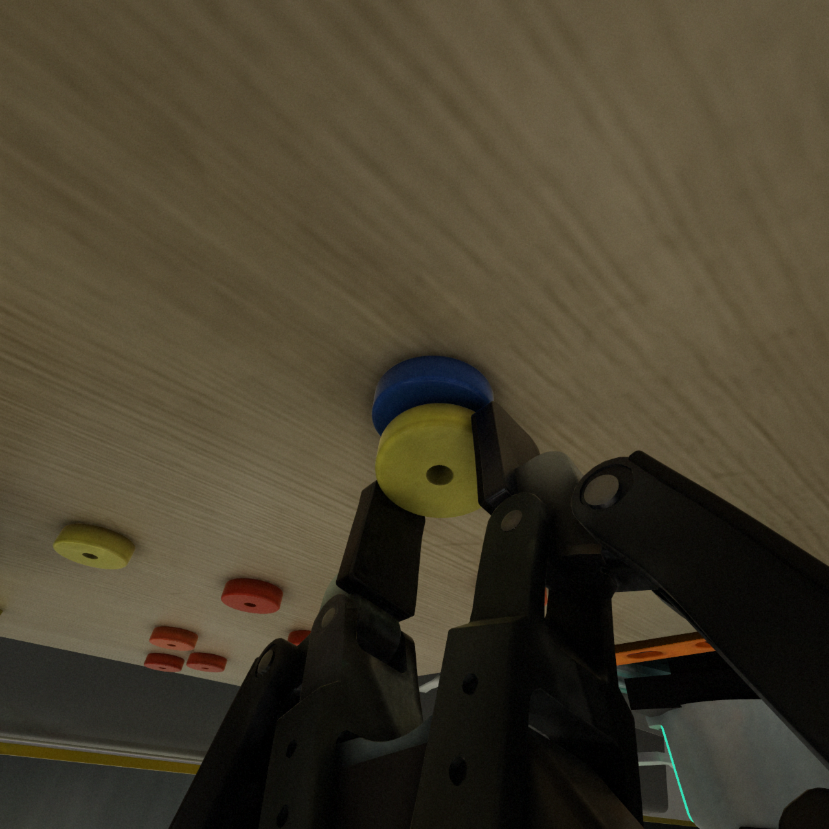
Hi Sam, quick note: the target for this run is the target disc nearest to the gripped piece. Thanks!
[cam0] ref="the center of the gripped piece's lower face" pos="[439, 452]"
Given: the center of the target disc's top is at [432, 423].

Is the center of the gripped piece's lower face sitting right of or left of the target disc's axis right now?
Right

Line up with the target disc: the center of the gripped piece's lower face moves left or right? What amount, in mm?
Left, 2.5 mm

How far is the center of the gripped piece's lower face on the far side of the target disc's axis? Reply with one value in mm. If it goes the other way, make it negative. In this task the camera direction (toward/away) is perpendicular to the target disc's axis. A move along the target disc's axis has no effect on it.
5.3

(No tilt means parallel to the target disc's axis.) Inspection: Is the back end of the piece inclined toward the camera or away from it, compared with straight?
The back end is inclined 13.2° toward the camera.

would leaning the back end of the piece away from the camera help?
yes

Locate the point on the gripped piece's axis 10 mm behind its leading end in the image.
[439, 474]

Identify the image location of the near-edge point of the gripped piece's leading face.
[442, 401]

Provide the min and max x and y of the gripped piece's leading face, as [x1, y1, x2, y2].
[379, 401, 501, 495]

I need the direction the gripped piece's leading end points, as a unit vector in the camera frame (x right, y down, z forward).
[0.06, -0.58, 0.82]

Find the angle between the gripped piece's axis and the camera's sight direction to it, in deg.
40.1°

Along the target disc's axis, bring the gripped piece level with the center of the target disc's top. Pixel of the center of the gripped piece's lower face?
[440, 434]

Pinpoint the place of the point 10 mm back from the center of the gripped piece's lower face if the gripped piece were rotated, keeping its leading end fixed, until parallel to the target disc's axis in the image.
[438, 480]
